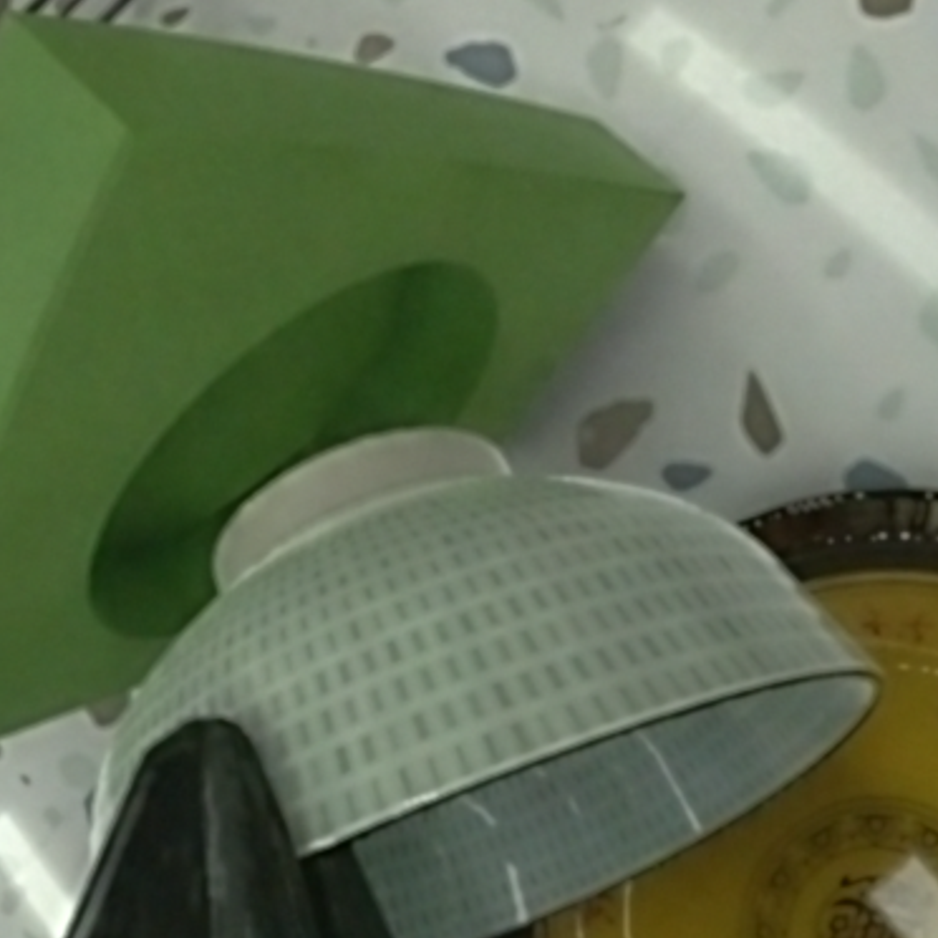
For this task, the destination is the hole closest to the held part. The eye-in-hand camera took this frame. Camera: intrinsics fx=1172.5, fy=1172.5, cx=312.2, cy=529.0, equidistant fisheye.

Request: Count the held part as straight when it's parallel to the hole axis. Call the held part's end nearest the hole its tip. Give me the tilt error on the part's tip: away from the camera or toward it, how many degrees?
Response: Away from the camera, 10°
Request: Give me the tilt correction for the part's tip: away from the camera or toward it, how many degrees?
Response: Toward the camera, 10°
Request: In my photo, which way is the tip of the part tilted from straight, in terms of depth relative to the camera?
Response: Away from the camera
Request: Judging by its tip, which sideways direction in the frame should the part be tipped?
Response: Left
